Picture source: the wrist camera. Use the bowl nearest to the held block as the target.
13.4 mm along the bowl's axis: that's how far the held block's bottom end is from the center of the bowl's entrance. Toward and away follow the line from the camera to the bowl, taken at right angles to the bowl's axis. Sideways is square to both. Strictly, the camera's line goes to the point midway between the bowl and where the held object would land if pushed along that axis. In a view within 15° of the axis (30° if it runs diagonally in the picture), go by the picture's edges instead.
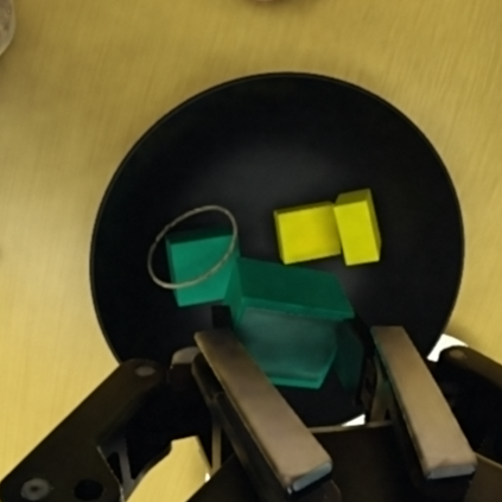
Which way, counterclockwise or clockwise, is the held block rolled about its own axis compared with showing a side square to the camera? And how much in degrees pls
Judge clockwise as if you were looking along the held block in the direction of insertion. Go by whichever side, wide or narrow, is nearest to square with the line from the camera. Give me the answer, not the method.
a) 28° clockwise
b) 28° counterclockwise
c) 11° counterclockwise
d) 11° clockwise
a
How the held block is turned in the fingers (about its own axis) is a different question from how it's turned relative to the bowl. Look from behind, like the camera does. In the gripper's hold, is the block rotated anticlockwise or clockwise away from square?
It's rotated clockwise by 13 degrees.
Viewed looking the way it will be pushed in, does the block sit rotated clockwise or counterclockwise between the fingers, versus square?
clockwise
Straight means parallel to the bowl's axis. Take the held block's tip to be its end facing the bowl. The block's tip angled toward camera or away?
toward
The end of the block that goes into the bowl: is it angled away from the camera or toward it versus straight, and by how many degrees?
Toward the camera, 12°
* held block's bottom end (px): (273,303)
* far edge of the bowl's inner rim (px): (362,413)
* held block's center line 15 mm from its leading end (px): (279,327)
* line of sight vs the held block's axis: 37°
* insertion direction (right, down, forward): [-0.01, -0.29, 0.96]
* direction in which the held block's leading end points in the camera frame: [0.00, -0.52, 0.86]
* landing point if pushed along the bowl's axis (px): (268,291)
